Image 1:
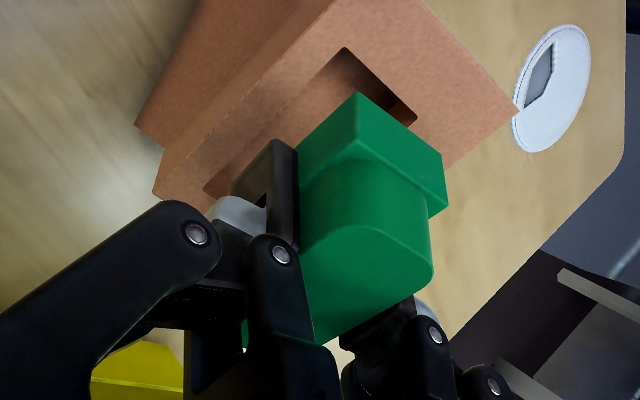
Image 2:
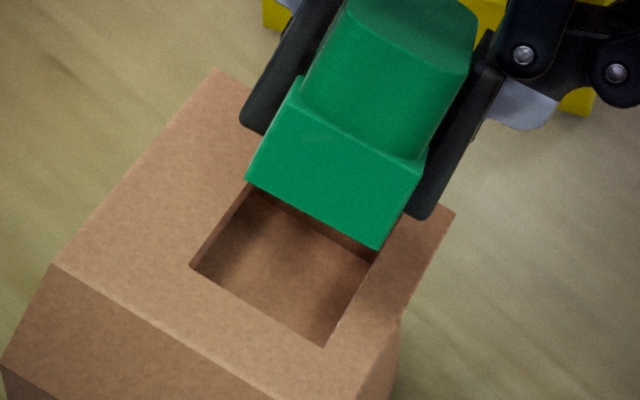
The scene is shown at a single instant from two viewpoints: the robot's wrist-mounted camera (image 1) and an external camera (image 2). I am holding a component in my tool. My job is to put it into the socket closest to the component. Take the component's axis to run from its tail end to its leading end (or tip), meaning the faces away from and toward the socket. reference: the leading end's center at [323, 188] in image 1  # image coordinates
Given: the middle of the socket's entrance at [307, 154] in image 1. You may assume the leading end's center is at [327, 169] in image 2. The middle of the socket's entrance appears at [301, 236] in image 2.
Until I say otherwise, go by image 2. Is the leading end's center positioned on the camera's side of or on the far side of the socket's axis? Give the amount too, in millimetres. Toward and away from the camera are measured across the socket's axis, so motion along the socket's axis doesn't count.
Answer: Camera's side, 2.3 mm
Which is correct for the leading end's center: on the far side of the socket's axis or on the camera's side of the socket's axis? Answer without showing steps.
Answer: Camera's side
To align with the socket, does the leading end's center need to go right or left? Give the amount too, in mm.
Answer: Right, 2.6 mm
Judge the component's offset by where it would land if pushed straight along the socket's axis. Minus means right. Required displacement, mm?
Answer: -2.6 mm
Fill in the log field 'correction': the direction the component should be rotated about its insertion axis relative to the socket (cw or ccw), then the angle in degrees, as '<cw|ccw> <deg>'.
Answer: cw 5
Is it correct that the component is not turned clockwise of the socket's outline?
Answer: Yes
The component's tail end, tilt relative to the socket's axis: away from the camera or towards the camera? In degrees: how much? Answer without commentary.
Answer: Away, 13 deg
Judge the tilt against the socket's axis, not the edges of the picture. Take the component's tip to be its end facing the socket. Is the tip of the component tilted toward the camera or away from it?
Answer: toward
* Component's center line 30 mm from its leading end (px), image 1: [316, 272]
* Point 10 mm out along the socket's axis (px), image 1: [309, 171]
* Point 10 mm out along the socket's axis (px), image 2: [321, 203]
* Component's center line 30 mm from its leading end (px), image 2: [394, 51]
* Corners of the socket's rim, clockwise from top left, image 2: [281, 135], [405, 210], [324, 349], [186, 266]
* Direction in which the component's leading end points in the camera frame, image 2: [-0.47, 0.82, 0.32]
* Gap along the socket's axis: 19.4 mm
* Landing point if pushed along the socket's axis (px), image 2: [288, 235]
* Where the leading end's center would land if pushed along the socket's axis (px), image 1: [318, 154]
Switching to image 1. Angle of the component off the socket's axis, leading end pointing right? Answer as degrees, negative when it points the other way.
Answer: 9
